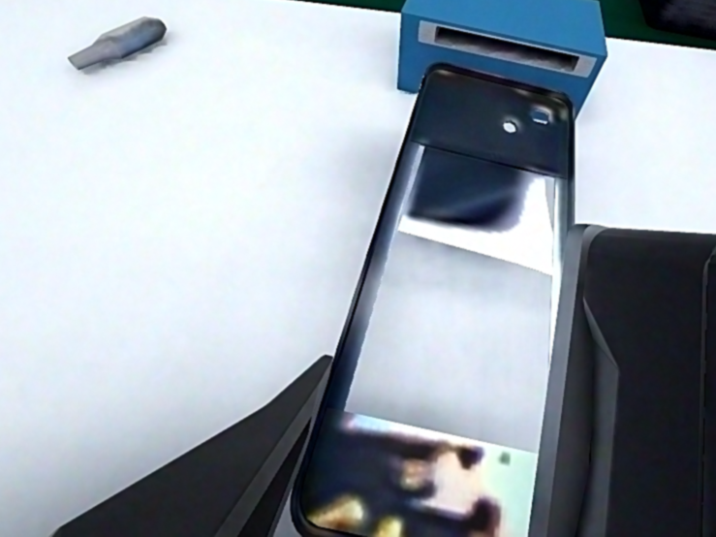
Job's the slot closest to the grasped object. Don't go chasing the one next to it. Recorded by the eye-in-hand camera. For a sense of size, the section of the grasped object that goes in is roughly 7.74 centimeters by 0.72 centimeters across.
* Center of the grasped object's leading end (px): (501, 80)
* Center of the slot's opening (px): (505, 49)
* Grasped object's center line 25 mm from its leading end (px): (495, 119)
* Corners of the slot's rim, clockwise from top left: (436, 25), (580, 56), (572, 72), (434, 42)
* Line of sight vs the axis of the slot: 38.6 degrees
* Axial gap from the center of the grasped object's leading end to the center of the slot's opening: 29.2 mm
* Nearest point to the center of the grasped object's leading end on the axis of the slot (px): (501, 84)
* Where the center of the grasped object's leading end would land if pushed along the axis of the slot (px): (505, 45)

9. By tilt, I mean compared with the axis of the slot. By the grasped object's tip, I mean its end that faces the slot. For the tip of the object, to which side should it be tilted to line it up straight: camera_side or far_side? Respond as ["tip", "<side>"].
["tip", "far_side"]

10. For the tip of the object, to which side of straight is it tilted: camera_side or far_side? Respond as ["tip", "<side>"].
["tip", "camera_side"]

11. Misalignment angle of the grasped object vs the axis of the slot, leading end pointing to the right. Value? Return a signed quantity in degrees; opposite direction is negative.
1.1

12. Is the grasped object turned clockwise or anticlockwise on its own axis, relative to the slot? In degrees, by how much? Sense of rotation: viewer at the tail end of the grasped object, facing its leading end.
2.7 degrees clockwise

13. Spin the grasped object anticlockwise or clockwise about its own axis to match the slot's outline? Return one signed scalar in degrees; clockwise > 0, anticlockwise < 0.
-2.7

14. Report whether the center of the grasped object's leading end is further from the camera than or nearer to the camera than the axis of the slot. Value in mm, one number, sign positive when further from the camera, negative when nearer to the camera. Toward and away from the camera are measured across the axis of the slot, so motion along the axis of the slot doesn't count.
-3.0

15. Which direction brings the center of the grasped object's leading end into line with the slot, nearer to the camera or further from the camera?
Further
